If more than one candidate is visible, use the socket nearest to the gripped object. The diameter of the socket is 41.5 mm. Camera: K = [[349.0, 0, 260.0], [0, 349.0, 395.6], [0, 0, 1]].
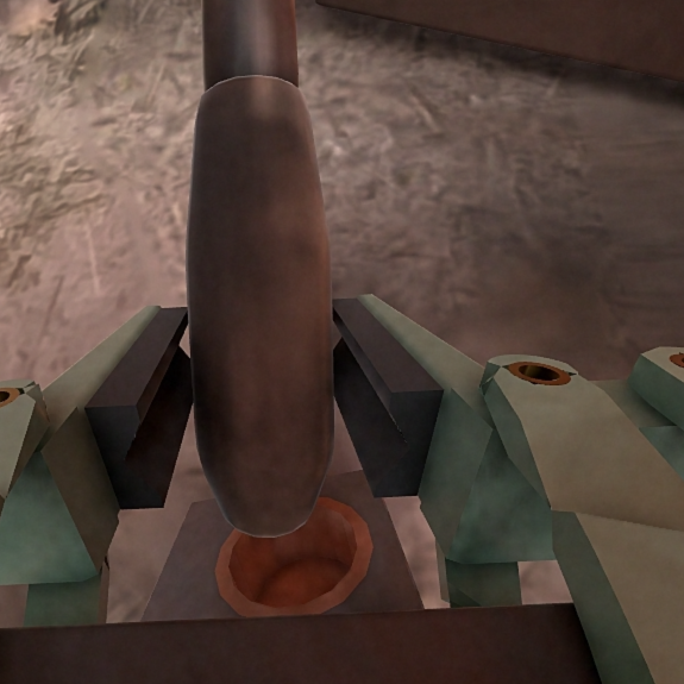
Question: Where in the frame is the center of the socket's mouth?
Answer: (290, 547)

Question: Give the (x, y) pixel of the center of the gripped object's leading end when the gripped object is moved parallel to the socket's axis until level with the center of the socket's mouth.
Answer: (281, 548)

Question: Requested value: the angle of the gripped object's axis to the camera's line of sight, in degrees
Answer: 51

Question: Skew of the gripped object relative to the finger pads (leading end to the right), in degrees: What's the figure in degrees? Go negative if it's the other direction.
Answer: -1

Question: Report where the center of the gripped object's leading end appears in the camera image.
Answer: (267, 508)

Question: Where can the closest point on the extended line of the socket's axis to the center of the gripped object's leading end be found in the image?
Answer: (277, 506)

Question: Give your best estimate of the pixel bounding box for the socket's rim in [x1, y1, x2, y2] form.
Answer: [228, 504, 355, 606]

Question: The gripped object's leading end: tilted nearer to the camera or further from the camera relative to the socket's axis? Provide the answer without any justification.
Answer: Further

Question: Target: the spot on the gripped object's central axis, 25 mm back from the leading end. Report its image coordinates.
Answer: (264, 436)

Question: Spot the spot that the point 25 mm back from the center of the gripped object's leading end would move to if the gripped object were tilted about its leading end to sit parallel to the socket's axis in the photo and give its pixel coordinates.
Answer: (243, 438)

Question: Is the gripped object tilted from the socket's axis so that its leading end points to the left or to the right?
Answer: Left

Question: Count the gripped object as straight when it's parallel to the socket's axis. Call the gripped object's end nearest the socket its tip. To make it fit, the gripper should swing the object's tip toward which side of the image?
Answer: Right

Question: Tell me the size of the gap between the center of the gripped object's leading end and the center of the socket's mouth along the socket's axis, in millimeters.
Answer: 16.4
